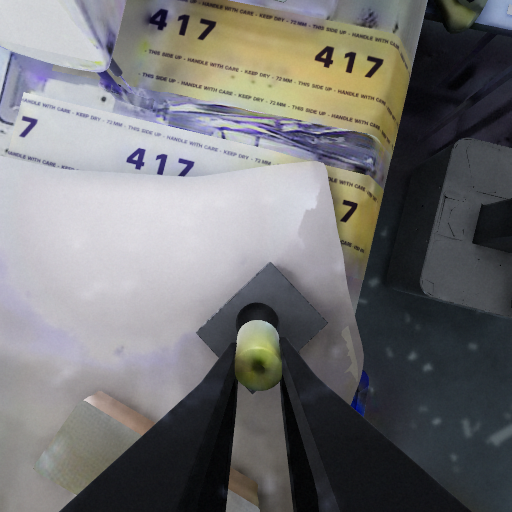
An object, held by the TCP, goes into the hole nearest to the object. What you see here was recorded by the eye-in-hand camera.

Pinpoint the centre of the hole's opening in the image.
(257, 325)
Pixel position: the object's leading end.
(258, 339)
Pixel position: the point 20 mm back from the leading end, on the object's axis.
(258, 368)
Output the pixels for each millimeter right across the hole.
1.7
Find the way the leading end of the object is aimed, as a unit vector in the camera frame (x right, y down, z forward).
[0.01, -0.23, 0.97]
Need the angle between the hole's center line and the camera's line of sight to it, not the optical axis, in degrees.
15°
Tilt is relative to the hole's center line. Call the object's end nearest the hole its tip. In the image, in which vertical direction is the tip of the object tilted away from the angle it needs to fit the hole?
Up
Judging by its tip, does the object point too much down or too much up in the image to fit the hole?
up
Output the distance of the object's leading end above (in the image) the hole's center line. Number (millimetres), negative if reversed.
0.2
